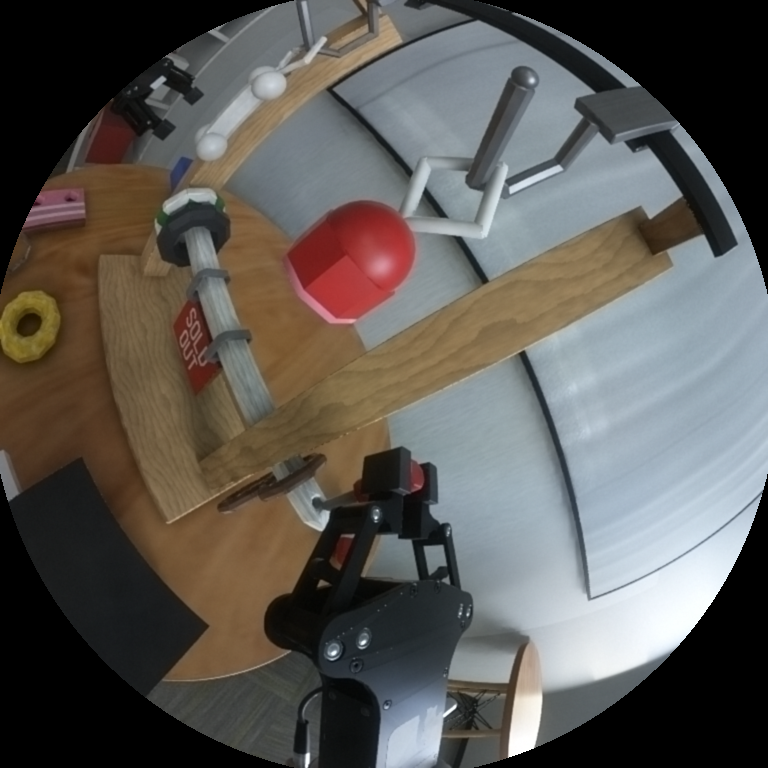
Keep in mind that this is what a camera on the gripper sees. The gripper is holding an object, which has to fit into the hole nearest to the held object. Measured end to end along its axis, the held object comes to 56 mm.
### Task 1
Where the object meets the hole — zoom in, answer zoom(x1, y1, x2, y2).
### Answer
zoom(280, 450, 380, 550)
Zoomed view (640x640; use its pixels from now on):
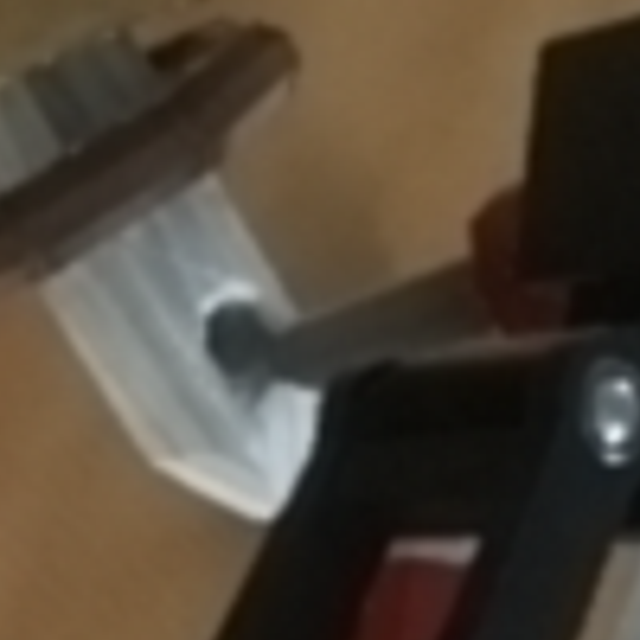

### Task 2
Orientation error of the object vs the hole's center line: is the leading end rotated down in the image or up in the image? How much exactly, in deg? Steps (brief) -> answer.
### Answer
Leading end at (276, 368)
20 mm back along its center line: (456, 305)
If it were straight, that would be at (460, 326)
The difference has a component of 21.8 px up in the image
At about 13.43 px/mm, that's 21.8 / 13.43 = 1.6 mm
Its tail end leans asin(1.6 / 20) = 5° that way, so its leading end points down in the image
Answer: 5° down

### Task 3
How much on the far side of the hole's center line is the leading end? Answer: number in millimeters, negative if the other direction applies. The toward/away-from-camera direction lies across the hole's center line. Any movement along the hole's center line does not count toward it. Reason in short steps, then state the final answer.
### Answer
Leading end at (276, 368), hole at (246, 336)
Gap along the axis ≈ 4.6 mm
Pushed straight in, it lands at (238, 376)
Its miss has a component of 17.8 px towards the camera
Scale that way ≈ 8.85 px/mm
Offset = 17.8 / 8.85 = 2.0 mm
Answer: -2.0

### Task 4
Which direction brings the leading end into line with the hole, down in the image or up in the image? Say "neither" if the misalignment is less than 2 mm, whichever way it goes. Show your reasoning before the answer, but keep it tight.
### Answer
Leading end at (276, 368), hole at (246, 336)
Gap along the axis ≈ 4.6 mm
Pushed straight in, it lands at (238, 376)
Its miss has a component of 36.9 px down in the image
Scale that way ≈ 11.97 px/mm
Offset = 36.9 / 11.97 = 3.1 mm
Answer: Up

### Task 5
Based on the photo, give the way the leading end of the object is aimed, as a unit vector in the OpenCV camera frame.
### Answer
[-0.79, 0.49, 0.38]
